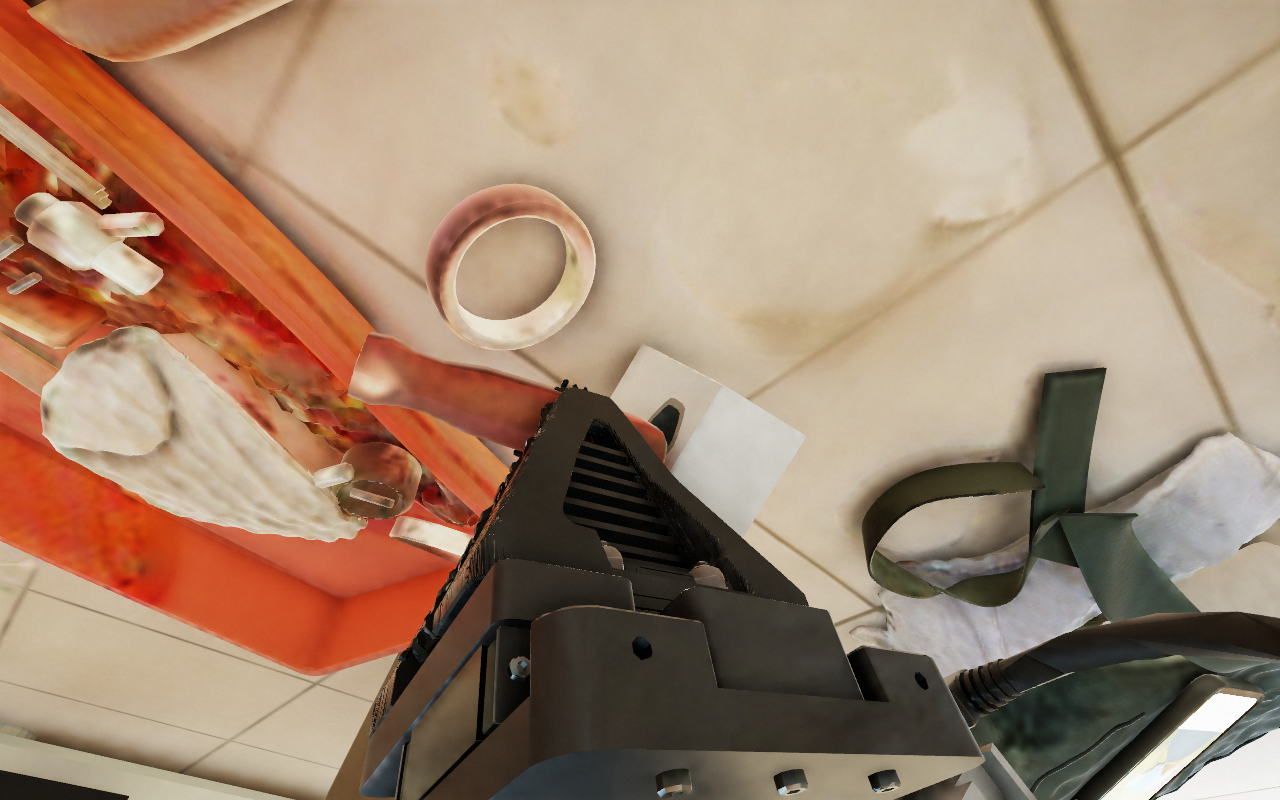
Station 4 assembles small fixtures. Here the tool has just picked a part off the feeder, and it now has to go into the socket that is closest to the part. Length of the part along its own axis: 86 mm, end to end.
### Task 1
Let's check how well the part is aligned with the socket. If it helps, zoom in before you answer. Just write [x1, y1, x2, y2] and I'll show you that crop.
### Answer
[320, 200, 730, 610]
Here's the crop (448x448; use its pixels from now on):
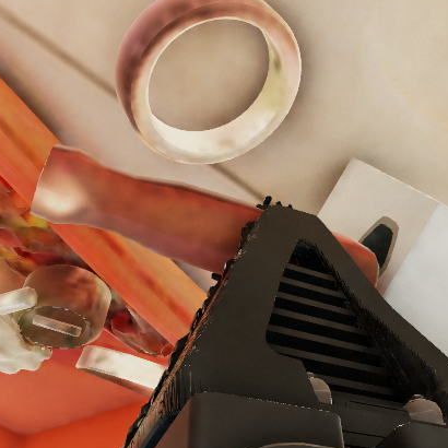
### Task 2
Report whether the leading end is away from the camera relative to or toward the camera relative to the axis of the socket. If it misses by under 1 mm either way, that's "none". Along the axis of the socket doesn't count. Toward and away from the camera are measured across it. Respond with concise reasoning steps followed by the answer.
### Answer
Leading end at (371, 280), socket at (370, 255)
Gap along the axis ≈ 1.3 mm
Pushed straight in, it lands at (374, 282)
Its miss has a component of 16.6 px toward the camera
Scale that way ≈ 1.53 px/mm
Offset = 16.6 / 1.53 = 10.8 mm
=> Toward
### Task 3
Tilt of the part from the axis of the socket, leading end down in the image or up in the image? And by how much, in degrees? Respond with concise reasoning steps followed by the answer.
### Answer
Leading end at (371, 280)
50 mm back along its center line: (195, 225)
If it were straight, that would be at (208, 194)
The difference has a component of 33.6 px down in the image
At about 4.12 px/mm, that's 33.6 / 4.12 = 8.2 mm
Its back end leans asin(8.2 / 50) = 9° that way, so its leading end points up in the image
=> 9° up
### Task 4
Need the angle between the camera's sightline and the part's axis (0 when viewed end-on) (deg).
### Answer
63
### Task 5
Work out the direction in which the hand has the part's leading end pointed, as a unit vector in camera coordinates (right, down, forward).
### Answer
[0.87, 0.31, 0.39]
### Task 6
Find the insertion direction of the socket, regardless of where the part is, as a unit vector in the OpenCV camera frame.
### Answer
[0.81, 0.46, 0.37]
